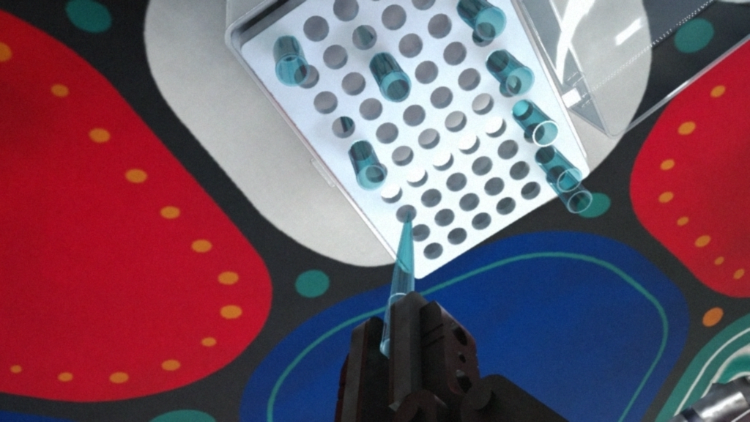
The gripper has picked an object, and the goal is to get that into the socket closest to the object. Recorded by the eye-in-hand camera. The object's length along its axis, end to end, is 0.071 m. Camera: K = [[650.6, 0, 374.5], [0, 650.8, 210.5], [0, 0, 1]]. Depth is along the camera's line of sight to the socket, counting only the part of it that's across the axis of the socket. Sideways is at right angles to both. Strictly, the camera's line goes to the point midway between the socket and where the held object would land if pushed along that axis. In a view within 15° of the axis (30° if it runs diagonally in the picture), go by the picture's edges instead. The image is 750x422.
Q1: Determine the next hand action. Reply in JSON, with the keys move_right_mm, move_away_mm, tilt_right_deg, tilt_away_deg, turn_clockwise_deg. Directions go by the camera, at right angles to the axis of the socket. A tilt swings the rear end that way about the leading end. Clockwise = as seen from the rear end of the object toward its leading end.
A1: {"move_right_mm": -1.2, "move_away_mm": 1.1, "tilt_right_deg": 15, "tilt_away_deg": 8, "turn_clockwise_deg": 0}
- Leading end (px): [409, 212]
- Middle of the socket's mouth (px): [406, 213]
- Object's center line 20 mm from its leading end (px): [406, 243]
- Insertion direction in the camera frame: [-0.20, -0.52, 0.83]
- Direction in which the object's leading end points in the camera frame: [0.09, -0.51, 0.86]
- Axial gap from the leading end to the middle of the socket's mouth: 0.1 cm
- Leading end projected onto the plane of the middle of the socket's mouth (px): [408, 210]
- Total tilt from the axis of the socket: 17°
